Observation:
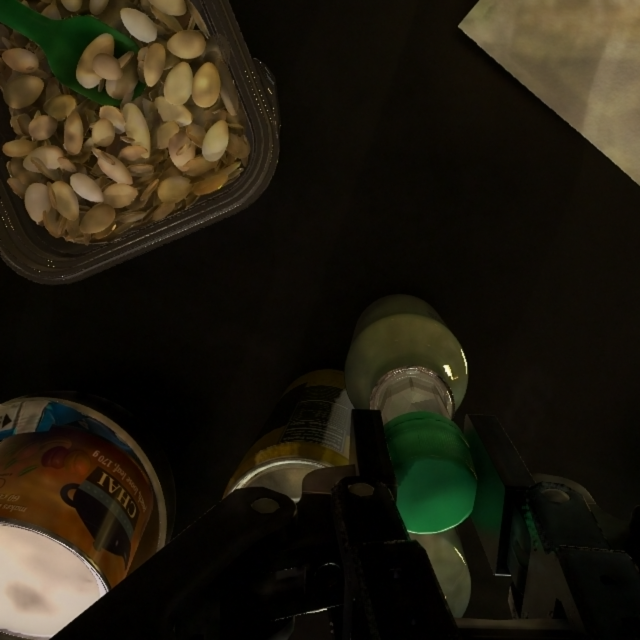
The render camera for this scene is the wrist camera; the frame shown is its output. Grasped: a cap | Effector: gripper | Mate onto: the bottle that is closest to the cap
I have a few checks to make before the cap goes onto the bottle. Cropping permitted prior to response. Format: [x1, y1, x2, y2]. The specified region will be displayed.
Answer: [330, 360, 490, 520]
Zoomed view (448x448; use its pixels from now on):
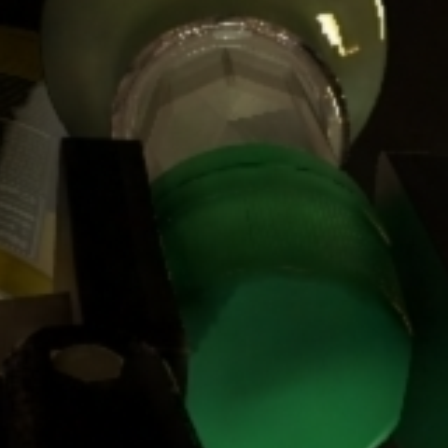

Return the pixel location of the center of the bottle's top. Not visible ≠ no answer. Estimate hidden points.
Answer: (236, 173)

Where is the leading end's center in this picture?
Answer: (247, 252)

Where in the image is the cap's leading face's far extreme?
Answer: (265, 355)

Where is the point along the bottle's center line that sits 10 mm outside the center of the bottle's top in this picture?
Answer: (241, 201)

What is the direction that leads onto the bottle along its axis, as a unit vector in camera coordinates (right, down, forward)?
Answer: [0.09, -0.13, 0.99]

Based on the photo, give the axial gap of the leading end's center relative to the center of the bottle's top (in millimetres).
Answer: 19 mm

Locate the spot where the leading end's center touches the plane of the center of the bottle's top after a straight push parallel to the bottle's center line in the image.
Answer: (237, 194)

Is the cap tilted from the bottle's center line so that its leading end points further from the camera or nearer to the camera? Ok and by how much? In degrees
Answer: Nearer, 19 deg

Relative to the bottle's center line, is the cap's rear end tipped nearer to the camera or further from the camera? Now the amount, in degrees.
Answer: Further, 19 deg

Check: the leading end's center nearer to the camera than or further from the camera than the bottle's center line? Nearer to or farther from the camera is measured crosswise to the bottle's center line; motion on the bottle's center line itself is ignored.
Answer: Further

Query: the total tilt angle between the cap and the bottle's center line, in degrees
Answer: 19 deg
